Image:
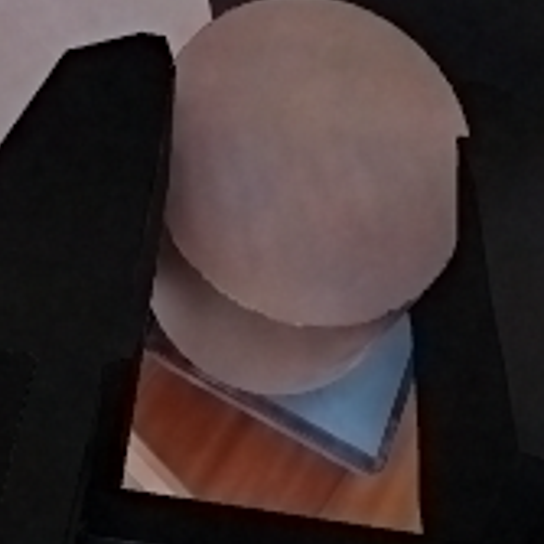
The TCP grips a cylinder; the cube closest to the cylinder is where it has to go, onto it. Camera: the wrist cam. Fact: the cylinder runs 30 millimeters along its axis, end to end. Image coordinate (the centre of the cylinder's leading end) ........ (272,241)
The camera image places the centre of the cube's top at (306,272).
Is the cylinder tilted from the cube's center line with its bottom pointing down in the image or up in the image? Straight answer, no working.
down
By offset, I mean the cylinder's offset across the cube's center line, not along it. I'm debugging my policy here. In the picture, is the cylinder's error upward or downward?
Upward
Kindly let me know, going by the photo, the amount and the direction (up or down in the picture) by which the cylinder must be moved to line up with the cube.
Down, 1.6 mm
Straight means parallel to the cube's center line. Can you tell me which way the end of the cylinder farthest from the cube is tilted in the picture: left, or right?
Right
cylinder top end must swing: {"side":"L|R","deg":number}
{"side":"L","deg":8}
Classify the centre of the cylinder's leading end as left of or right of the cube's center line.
left
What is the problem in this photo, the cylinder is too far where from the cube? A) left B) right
A
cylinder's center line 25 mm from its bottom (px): (304,162)
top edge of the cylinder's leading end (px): (268,111)
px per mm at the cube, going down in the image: 9.4
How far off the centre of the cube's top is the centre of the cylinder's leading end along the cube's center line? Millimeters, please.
Can't tell exactly when looking along the axis: probably 5 to 19 mm. A look from the side would help.
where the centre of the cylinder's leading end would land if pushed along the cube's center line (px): (273,257)
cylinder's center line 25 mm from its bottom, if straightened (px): (266,190)
